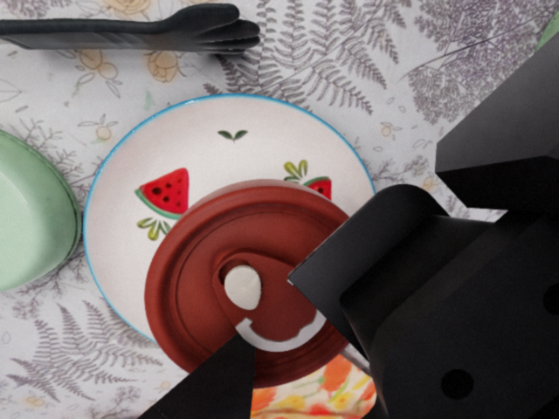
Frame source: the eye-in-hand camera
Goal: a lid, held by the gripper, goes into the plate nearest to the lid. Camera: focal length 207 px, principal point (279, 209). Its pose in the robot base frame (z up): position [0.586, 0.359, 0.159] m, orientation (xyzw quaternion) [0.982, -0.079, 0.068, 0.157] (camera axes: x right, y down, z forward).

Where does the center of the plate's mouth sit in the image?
(248, 253)

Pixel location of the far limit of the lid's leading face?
(272, 357)

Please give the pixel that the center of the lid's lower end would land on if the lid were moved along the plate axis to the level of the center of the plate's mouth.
(261, 253)

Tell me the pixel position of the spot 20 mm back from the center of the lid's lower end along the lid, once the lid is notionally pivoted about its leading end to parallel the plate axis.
(269, 304)

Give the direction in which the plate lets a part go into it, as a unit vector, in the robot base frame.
[0.00, 0.00, -1.00]

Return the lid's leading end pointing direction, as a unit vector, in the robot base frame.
[-0.01, -0.05, -1.00]

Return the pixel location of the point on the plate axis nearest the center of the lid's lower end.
(249, 280)

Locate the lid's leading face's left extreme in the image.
(159, 294)

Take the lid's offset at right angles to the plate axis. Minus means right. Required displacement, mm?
9.4 mm

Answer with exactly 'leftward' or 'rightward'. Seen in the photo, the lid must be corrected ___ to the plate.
leftward

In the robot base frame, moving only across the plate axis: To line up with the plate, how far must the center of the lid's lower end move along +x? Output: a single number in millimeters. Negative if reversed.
-9.3

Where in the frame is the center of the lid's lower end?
(265, 279)

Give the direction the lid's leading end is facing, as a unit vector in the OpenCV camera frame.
[-0.16, -0.25, 0.96]

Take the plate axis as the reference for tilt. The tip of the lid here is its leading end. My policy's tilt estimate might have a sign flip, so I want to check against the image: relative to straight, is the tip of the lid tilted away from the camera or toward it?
The tip is tilted away from the camera.

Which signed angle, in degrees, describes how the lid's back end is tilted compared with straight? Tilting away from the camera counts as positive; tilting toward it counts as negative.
-3°

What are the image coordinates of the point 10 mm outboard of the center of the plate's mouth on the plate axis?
(249, 261)

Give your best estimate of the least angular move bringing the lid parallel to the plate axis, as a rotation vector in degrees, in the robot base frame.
[3, 0, 0]

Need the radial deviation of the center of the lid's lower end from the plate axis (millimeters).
9.5 mm
